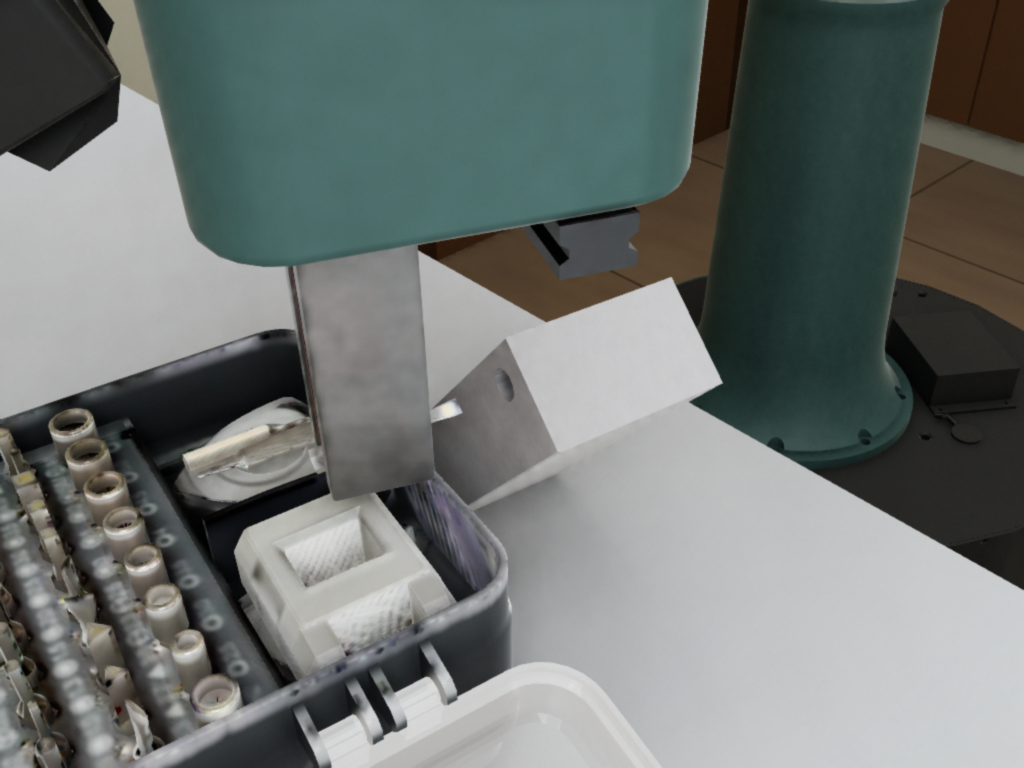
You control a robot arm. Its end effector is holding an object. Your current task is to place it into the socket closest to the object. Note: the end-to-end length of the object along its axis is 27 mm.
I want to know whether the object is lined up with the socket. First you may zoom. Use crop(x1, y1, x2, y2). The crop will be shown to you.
crop(420, 330, 550, 460)
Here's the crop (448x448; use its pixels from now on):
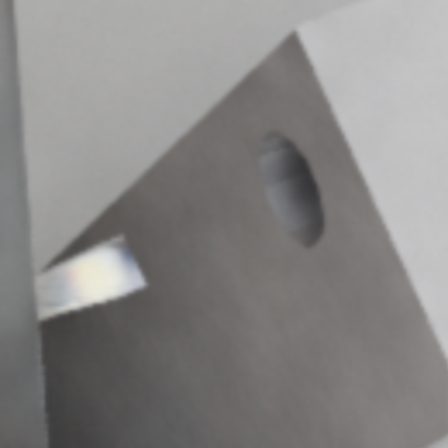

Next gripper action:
Swing the object's back end 19 deg toward the camera, pivoting on its leading end. Move the object 2.7 mm toward the camera. Then push it straight in.

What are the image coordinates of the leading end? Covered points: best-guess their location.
(134, 260)

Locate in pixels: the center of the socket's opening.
(290, 189)

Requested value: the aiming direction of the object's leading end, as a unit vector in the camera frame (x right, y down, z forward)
[0.93, -0.36, 0.11]

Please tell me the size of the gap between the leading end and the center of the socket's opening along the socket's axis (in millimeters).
8.5 mm

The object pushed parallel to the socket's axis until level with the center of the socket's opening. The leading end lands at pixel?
(274, 206)

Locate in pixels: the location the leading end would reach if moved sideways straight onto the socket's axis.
(149, 243)

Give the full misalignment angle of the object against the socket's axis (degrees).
19 deg
